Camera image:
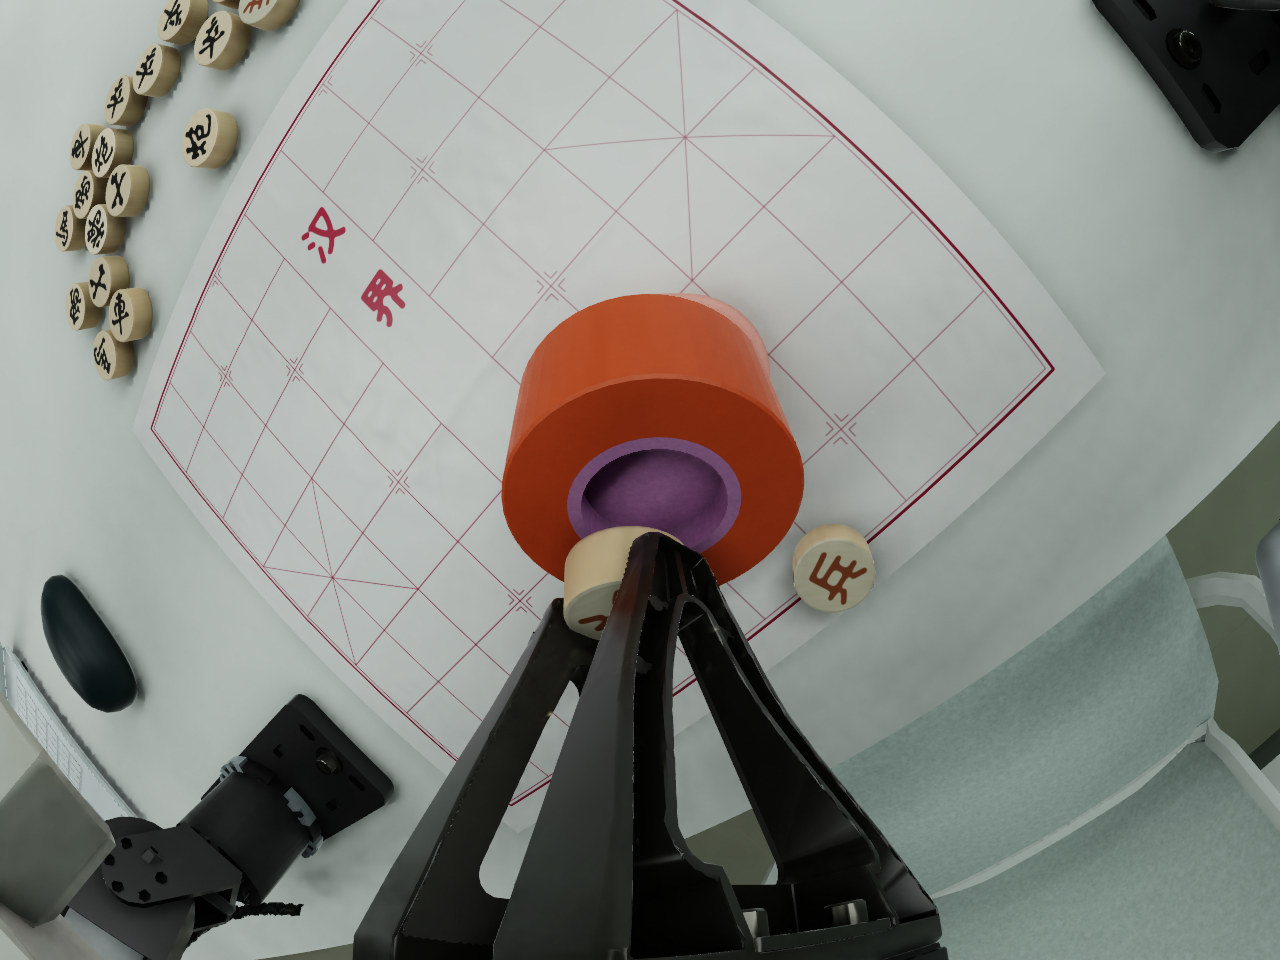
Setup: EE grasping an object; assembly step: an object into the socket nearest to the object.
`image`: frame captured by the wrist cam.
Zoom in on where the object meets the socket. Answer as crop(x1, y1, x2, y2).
crop(450, 320, 810, 680)
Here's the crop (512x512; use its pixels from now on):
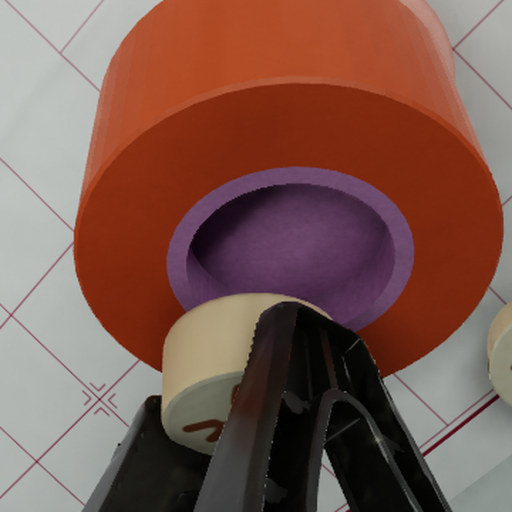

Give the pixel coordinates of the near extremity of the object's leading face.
(247, 289)

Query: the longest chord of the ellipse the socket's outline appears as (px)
209 px

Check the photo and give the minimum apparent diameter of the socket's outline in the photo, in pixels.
152 px

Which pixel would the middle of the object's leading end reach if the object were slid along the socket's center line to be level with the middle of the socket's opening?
(252, 328)

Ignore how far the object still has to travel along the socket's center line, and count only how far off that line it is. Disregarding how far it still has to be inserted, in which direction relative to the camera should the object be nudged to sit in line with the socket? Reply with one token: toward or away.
toward

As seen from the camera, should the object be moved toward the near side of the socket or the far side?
near

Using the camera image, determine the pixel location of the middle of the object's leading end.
(253, 345)

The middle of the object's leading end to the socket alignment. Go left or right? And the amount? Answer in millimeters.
right, 5.8 mm

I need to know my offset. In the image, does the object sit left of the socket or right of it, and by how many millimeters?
Left of it, 5.8 mm

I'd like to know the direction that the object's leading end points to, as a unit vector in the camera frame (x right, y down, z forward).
[-0.05, -0.73, 0.68]

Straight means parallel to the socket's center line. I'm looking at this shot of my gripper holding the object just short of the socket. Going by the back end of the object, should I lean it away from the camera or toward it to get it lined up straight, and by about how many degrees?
Toward the camera, 6°

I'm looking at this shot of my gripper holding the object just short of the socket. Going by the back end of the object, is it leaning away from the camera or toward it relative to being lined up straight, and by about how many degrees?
Away from the camera, 6°

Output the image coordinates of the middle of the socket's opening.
(291, 266)

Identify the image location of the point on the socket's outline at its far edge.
(294, 336)
